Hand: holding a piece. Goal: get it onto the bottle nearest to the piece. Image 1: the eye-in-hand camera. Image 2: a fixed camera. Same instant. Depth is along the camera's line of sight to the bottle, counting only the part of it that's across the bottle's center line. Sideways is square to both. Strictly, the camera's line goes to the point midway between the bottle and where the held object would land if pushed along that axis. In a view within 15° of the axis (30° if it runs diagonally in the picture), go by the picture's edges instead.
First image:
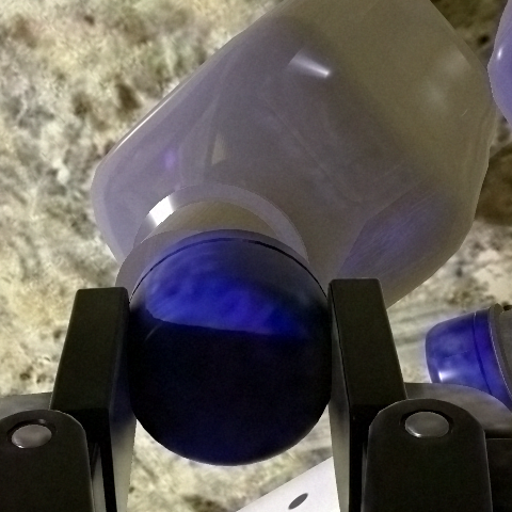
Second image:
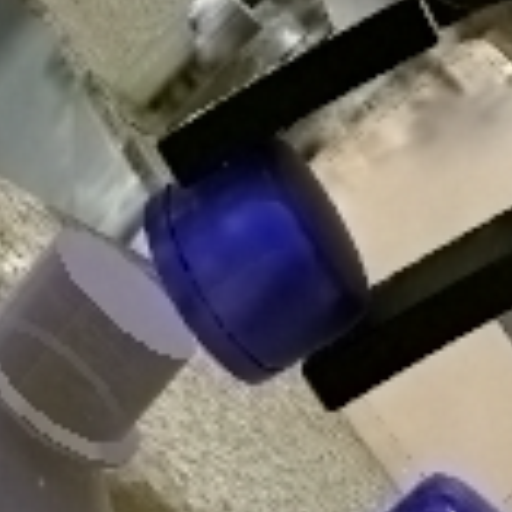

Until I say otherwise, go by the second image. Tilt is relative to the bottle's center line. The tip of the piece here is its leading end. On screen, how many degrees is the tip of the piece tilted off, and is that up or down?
14.3°, up
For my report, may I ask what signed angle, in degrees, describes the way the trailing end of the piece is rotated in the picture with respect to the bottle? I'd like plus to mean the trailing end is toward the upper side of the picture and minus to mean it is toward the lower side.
-14.3°
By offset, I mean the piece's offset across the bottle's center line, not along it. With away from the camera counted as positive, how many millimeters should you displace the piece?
-2 mm
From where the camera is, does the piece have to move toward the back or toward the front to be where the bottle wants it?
front
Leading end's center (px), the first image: (228, 321)
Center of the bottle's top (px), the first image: (190, 307)
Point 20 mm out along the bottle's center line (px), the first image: (151, 357)
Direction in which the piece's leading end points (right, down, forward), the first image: [0.09, -0.51, 0.86]
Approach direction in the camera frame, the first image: [0.33, -0.41, 0.85]
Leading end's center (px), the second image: (208, 288)
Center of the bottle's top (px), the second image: (127, 292)
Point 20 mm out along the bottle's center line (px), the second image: (224, 184)
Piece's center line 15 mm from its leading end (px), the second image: (298, 232)
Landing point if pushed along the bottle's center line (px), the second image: (172, 328)
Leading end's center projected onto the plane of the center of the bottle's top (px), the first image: (240, 303)
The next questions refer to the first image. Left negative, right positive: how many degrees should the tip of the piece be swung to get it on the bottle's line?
14.4°
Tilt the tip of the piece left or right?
Right
